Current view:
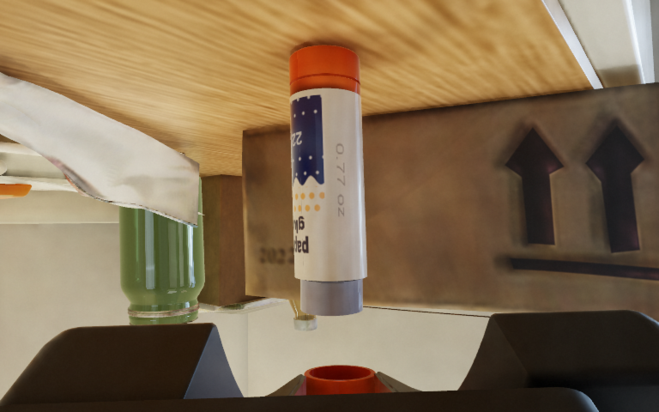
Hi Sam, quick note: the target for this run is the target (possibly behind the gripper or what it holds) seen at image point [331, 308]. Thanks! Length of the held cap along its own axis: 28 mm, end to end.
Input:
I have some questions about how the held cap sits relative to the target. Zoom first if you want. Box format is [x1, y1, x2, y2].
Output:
[260, 240, 430, 410]
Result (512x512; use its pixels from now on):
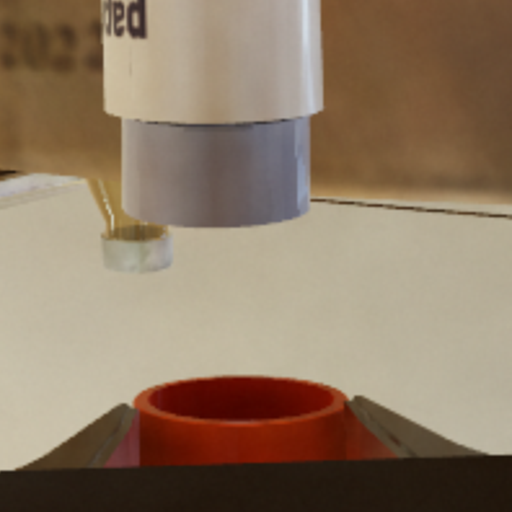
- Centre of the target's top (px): (216, 206)
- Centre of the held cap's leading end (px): (241, 397)
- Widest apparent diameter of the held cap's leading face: 216 px
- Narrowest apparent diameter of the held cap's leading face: 50 px
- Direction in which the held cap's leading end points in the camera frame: [-0.01, -0.99, 0.17]

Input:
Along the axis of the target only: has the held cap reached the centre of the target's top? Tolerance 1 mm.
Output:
No
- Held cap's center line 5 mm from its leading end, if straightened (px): (241, 438)
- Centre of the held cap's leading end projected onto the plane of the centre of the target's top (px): (238, 188)

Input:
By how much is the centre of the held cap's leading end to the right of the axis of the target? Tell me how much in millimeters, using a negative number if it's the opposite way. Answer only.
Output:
2.7

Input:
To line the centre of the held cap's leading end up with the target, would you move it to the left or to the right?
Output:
Left

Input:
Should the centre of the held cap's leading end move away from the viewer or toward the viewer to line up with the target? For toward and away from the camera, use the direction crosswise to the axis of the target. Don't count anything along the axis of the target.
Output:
Toward

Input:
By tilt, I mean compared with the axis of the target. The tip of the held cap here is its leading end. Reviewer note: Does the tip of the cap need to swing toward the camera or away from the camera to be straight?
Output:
The tip needs to swing 8° toward the camera.
